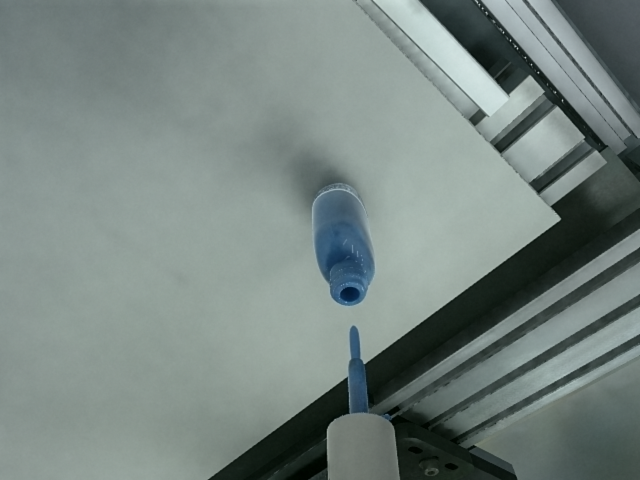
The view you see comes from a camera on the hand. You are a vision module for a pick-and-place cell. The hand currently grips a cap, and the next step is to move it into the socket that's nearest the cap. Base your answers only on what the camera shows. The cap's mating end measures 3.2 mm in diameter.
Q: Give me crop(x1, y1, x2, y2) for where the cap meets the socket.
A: crop(230, 240, 420, 430)
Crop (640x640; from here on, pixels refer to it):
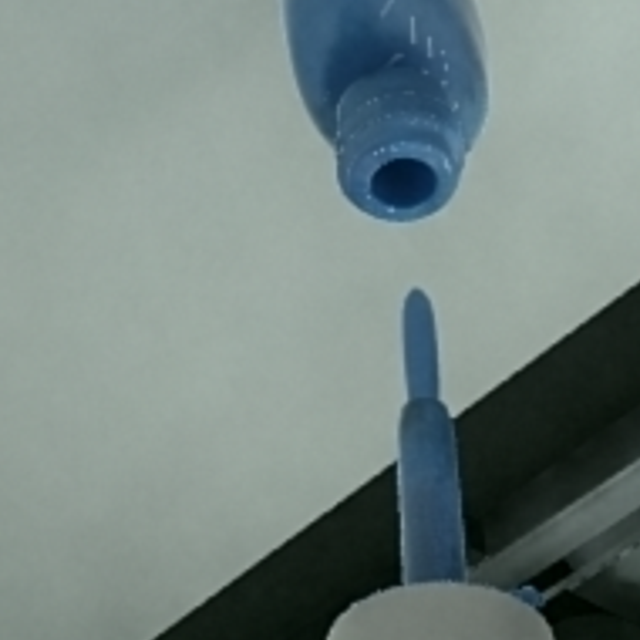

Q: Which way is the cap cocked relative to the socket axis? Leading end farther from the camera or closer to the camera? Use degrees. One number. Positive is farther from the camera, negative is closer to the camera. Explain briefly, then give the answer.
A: If it were straight, the cap would be seen about 47° from end-on
It's seen about 48° from end-on
Its tail end leans 48 - 47 = 1° farther from the camera, so its leading end points closer to the camera
So: -1

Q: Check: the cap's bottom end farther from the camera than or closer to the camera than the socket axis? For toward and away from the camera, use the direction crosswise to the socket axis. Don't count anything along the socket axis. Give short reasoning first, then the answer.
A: Leading end at [416, 292], socket at [403, 183]
Gap along the axis ≈ 10.2 mm
Pushed straight in, it lands at [407, 215]
Its miss has a component of 31.4 px farther from the camera
Scale that way ≈ 7.49 px/mm
Offset = 31.4 / 7.49 = 4.2 mm
So: farther

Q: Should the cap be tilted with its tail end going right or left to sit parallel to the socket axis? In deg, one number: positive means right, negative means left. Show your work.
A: Leading end at [416, 292]
30 mm back along its center line: [436, 591]
If it were straight, that would be at [451, 587]
The difference has a component of 15.7 px left
At about 13.18 px/mm, that's 15.7 / 13.18 = 1.2 mm
Its tail end leans asin(1.2 / 30) = 2° that way, so its leading end points right
So: 2

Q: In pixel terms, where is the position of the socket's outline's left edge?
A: [371, 187]

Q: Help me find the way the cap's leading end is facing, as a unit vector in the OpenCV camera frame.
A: [0.01, -0.60, 0.80]

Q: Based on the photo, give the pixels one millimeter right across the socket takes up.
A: 10.4
